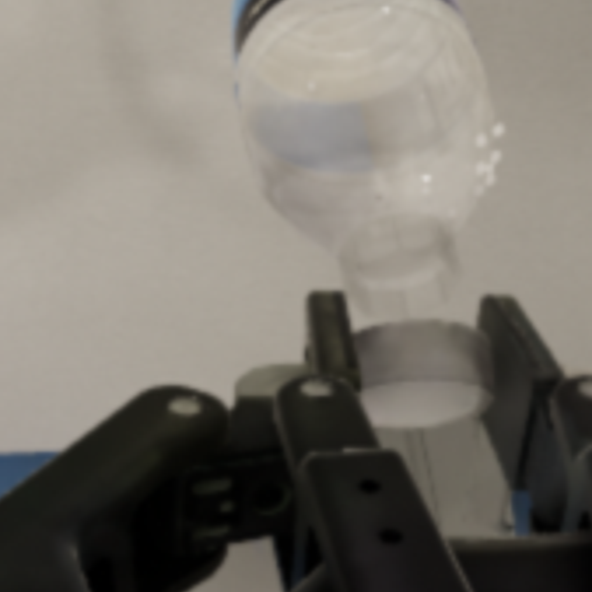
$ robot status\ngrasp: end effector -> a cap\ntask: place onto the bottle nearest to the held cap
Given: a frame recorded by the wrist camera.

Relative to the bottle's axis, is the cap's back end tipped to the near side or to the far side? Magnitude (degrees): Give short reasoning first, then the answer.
Leading end at (412, 347)
10 mm back along its center line: (415, 397)
If it were straight, that would be at (421, 392)
The difference has a component of 5.8 px to the far side
At about 2.73 px/mm, that's 5.8 / 2.73 = 2.1 mm
Its back end leans asin(2.1 / 10) = 12° that way, so its leading end points to the near side
Answer: 12 deg to the far side

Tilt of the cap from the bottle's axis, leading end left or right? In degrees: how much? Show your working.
Leading end at (412, 347)
10 mm back along its center line: (415, 397)
If it were straight, that would be at (421, 392)
The difference has a component of 7.8 px left
At about 5.47 px/mm, that's 7.8 / 5.47 = 1.4 mm
Its back end leans asin(1.4 / 10) = 8° that way, so its leading end points right
Answer: 8 deg right
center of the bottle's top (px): (404, 286)
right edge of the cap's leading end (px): (491, 340)
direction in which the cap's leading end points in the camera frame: [0.03, -0.86, 0.51]
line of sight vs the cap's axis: 69 deg

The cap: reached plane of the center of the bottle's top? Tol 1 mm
no
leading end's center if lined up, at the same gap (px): (419, 355)
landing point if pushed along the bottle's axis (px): (398, 277)
